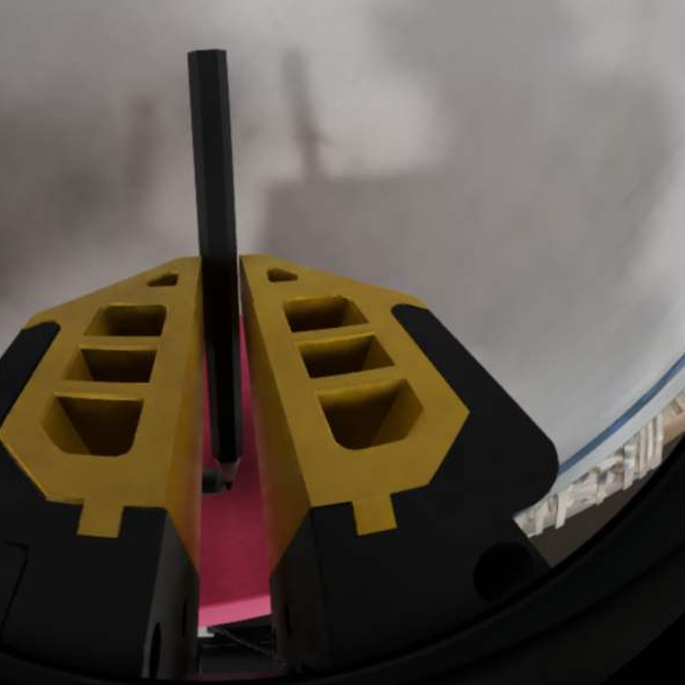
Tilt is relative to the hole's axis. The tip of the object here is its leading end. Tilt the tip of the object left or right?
Left
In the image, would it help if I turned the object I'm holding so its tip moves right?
No
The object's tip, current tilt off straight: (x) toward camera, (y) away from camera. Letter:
x
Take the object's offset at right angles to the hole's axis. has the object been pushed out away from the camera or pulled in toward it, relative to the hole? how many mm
pulled in toward the camera, 6 mm
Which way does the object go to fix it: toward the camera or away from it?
Away from the camera, 6 mm.
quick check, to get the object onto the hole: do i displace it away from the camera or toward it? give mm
away from the camera, 6 mm
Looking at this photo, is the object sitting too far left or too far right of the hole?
It's sitting too far right.
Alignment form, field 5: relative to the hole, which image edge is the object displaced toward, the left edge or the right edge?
Right edge
